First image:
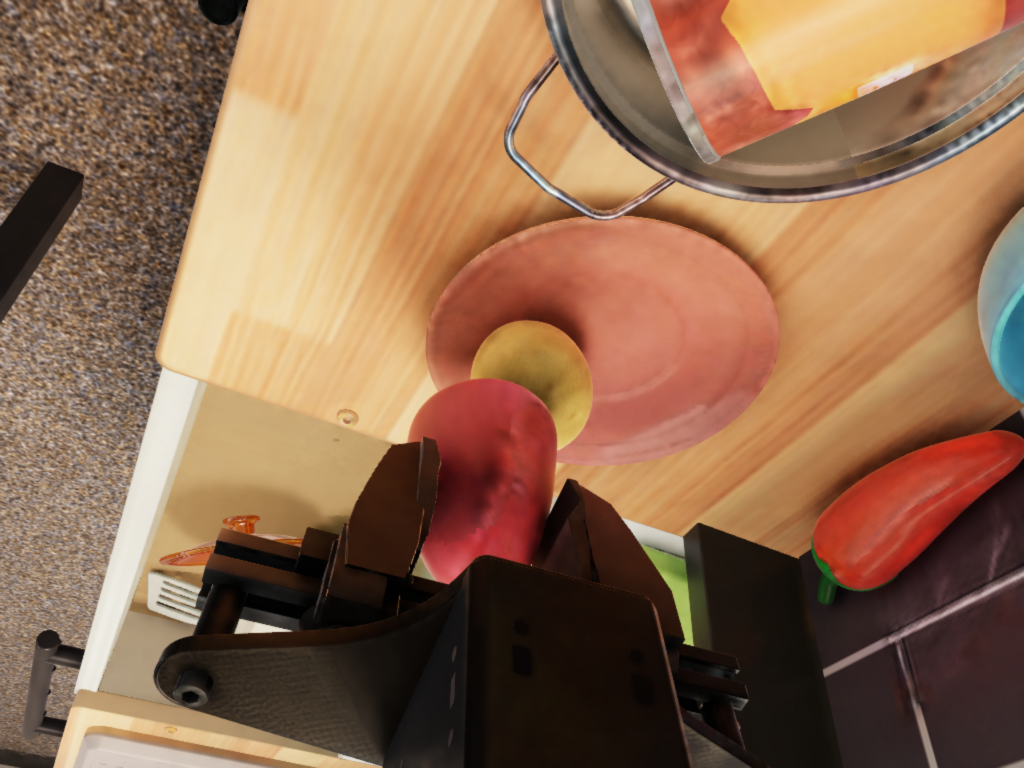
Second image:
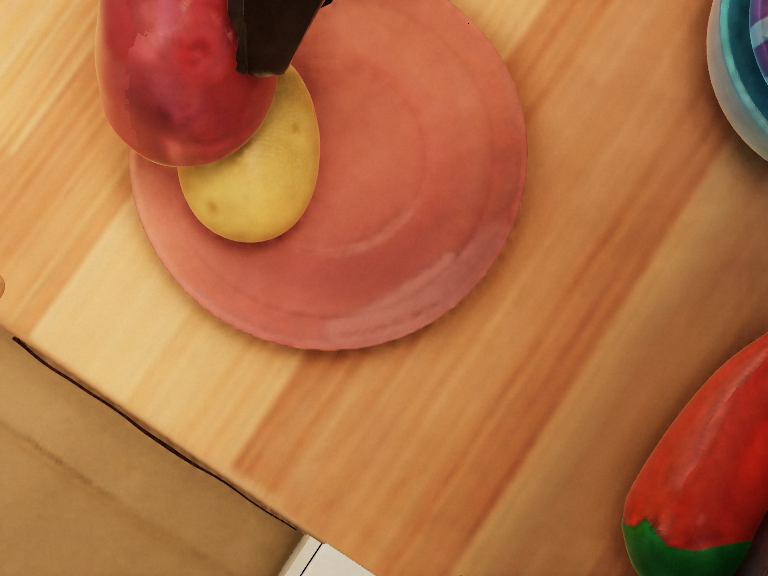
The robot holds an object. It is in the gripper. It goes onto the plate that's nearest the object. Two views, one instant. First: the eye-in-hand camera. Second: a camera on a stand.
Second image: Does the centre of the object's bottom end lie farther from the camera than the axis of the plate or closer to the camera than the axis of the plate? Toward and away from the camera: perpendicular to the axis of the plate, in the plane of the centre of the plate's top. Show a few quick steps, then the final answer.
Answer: The second image: leading end at (193, 85), plate at (329, 152)
The first image: leading end at (485, 440), plate at (599, 353)
Let g be the gap along the axis, d the offset away from the second image's camera, and s the offset to the right in the second image
s ≈ -27.5 mm
In the second image it looks 15.3 mm out along the axis: 0.26 g + 0.95 d + 0.18 s = 15.3
In the first image it looks 20.7 mm out along the axis: 0.72 g - 0.68 d - 0.17 s = 20.7
Solving: g = 33.7 mm, d = 12.1 mm
Answer: Farther
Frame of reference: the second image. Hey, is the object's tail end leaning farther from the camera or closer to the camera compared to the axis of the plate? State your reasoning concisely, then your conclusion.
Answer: If it were straight, the object would be seen about 20° from end-on
It's seen about 29° from end-on
Its tail end leans 29 - 20 = 9° farther from the camera, so its leading end points closer to the camera
Answer: Farther
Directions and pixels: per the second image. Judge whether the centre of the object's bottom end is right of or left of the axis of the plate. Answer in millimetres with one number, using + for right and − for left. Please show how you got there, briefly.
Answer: Leading end at (193, 85), plate at (329, 152)
Gap along the axis ≈ 33.8 mm
Pushed straight on, it lands at (210, 129)
Its miss has a component of 111.9 px left
Scale that way ≈ 4.07 px/mm
Offset = 111.9 / 4.07 = 27.5 mm
Answer: -27.5
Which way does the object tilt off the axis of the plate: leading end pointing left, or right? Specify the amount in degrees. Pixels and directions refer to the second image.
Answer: Left, 5°
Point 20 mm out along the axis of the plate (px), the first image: (601, 407)
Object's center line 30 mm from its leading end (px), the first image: (479, 528)
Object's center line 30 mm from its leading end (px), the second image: (182, 10)
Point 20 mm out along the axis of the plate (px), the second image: (329, 129)
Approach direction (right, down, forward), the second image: [-0.04, 0.15, 0.99]
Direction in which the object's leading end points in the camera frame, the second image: [-0.09, 0.32, 0.94]
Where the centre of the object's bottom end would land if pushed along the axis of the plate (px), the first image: (493, 345)
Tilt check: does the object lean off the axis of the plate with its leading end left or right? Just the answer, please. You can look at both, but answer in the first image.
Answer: Left
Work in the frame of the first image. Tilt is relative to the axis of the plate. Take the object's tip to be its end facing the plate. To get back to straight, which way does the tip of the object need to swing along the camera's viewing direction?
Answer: Toward the camera
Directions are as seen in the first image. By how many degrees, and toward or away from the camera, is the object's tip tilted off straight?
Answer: 10 degrees, away from the camera.
